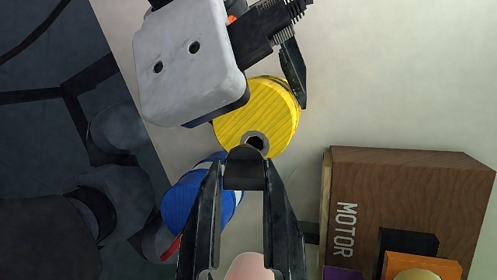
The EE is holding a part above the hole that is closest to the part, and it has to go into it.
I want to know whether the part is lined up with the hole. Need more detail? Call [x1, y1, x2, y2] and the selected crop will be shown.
[180, 100, 280, 200]
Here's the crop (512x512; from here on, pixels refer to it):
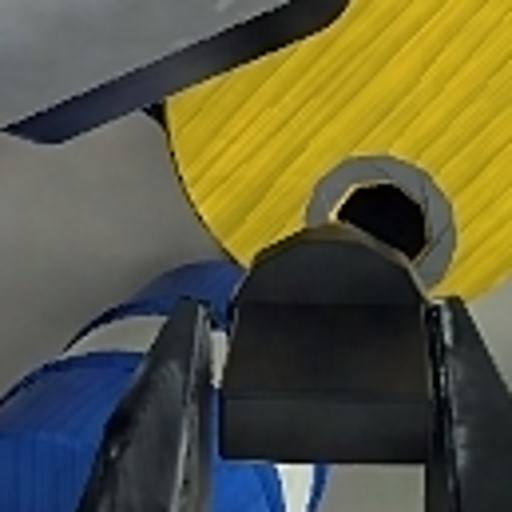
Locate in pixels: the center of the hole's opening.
(379, 230)
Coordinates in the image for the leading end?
(333, 256)
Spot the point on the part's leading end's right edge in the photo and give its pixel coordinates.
(375, 256)
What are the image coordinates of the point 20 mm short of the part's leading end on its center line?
(330, 325)
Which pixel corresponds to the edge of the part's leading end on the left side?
(291, 257)
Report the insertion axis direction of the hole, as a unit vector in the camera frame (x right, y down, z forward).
[0.25, -0.28, 0.93]
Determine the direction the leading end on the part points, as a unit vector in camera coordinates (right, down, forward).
[0.01, -0.33, 0.94]
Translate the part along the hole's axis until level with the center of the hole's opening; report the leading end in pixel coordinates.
(378, 202)
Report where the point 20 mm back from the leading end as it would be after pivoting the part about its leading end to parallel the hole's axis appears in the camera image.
(285, 314)
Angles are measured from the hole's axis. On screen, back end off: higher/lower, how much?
Lower, 2.9°
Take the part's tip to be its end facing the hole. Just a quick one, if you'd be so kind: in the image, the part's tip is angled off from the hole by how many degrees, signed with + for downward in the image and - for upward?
-2.9°
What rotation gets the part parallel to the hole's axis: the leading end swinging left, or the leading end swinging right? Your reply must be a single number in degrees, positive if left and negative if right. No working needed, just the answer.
-14.2
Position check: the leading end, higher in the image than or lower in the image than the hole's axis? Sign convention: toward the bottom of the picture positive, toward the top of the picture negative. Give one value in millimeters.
-4
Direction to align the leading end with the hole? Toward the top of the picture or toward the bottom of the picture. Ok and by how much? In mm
4 mm down
